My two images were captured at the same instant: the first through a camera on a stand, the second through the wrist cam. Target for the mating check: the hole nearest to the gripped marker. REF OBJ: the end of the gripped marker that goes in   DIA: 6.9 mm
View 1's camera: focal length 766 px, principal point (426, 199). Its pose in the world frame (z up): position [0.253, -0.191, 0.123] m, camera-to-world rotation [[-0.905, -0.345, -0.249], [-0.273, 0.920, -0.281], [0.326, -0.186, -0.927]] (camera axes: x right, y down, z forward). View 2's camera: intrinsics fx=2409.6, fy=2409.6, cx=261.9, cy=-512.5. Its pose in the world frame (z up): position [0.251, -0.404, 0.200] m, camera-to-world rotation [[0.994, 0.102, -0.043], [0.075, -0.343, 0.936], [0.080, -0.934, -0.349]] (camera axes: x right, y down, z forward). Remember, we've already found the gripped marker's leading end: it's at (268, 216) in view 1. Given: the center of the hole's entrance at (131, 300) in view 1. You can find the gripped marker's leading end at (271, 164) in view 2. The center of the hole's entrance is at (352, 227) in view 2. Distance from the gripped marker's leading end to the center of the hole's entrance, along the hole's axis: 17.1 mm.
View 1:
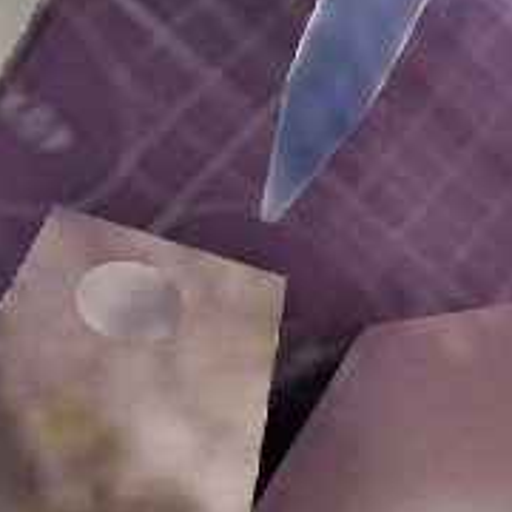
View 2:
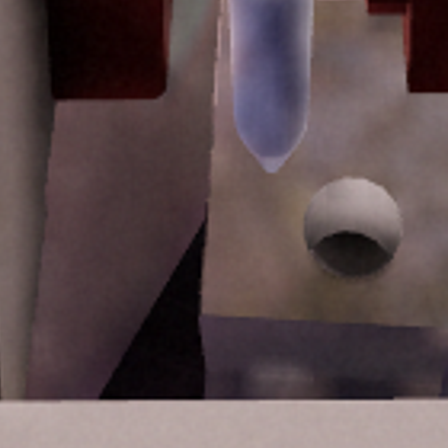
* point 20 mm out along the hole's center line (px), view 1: (188, 151)
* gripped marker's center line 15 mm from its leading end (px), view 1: (331, 86)
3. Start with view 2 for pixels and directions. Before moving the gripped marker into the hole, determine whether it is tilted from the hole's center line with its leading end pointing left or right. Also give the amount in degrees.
left, 0.4 deg
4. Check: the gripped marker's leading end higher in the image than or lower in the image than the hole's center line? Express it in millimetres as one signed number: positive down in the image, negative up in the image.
-1.7
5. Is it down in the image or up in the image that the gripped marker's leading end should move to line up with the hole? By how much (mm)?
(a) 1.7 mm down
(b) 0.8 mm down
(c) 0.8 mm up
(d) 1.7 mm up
a
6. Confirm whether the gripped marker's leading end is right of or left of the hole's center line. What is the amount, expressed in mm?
left, 8.3 mm
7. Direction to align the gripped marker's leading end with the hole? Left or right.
right
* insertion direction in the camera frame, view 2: [0.01, 0.52, 0.85]
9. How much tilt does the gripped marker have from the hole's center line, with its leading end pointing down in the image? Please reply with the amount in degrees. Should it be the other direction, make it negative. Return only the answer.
0.9
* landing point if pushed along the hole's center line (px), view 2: (272, 210)
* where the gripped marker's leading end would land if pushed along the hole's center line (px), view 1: (211, 333)
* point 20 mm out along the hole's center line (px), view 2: (356, 173)
